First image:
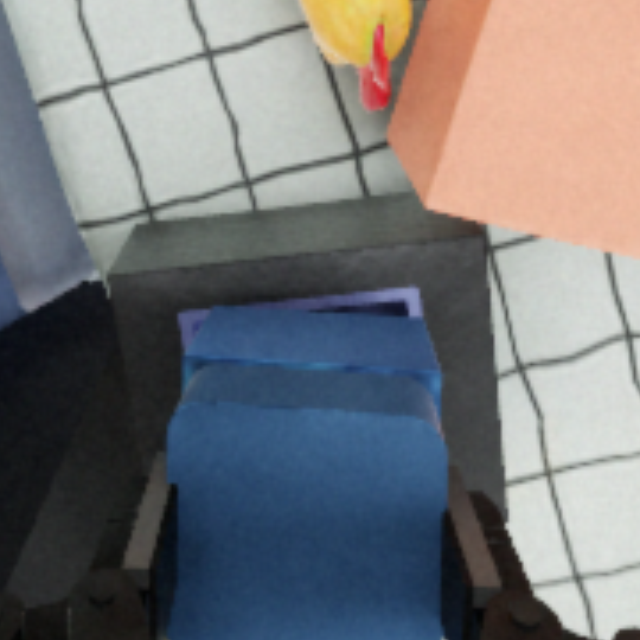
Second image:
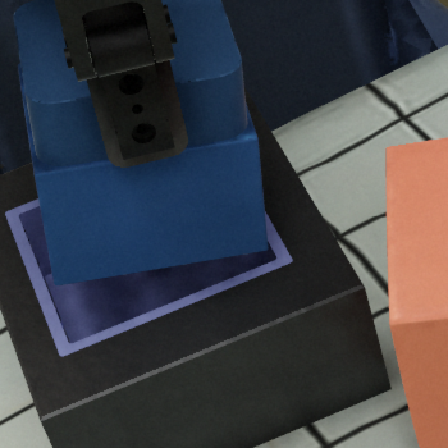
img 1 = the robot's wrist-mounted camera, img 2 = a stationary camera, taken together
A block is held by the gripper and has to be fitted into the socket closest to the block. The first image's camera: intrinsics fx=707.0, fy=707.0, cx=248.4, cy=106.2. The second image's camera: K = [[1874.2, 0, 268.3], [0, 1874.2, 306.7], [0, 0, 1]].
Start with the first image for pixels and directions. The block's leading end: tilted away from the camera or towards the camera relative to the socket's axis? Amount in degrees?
10° away
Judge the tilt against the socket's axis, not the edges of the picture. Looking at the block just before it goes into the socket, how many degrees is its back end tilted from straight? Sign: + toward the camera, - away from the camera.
+10°
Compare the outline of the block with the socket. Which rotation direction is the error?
Clockwise
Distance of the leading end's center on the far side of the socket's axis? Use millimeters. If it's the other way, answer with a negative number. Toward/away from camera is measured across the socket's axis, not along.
-4.2
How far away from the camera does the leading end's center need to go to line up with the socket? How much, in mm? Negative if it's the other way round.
+4.2
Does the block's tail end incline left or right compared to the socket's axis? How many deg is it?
4° left
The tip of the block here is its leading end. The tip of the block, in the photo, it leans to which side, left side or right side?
right
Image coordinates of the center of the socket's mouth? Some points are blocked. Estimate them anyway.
(311, 407)
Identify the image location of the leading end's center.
(314, 415)
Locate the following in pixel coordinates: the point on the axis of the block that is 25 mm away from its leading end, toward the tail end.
(309, 461)
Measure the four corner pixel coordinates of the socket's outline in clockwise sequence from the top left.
(191, 322), (407, 299), (427, 489), (223, 506)
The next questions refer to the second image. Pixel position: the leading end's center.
(148, 208)
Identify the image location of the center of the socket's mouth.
(143, 236)
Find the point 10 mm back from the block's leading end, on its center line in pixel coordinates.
(144, 180)
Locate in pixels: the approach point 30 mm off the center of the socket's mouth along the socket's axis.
(115, 160)
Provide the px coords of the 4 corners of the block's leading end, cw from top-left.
(36, 170), (233, 138), (269, 250), (54, 287)
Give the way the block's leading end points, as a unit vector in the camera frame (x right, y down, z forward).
[0.07, 0.79, 0.61]
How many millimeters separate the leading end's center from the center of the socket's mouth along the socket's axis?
9.6 mm
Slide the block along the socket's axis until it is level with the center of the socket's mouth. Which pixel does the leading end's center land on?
(156, 232)
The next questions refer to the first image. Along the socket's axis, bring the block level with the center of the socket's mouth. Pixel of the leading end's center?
(312, 395)
